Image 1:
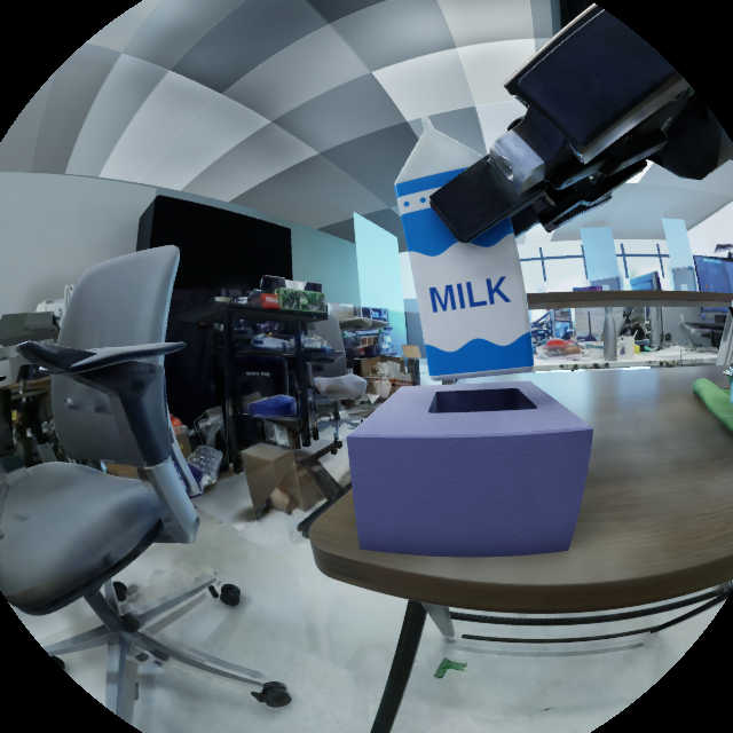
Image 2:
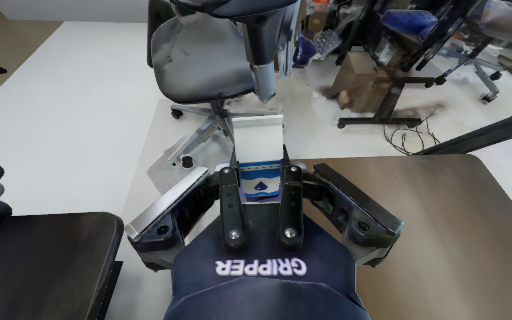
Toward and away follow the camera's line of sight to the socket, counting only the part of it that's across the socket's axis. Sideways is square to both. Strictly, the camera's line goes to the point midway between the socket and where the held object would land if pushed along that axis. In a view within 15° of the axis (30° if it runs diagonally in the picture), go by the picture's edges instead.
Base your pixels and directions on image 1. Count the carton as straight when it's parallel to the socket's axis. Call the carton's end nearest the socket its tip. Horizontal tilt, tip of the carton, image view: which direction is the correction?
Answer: Left
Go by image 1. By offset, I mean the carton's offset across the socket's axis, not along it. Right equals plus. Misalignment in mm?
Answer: 2 mm
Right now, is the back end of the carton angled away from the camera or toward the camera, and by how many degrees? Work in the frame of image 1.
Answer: Toward the camera, 3.5 degrees
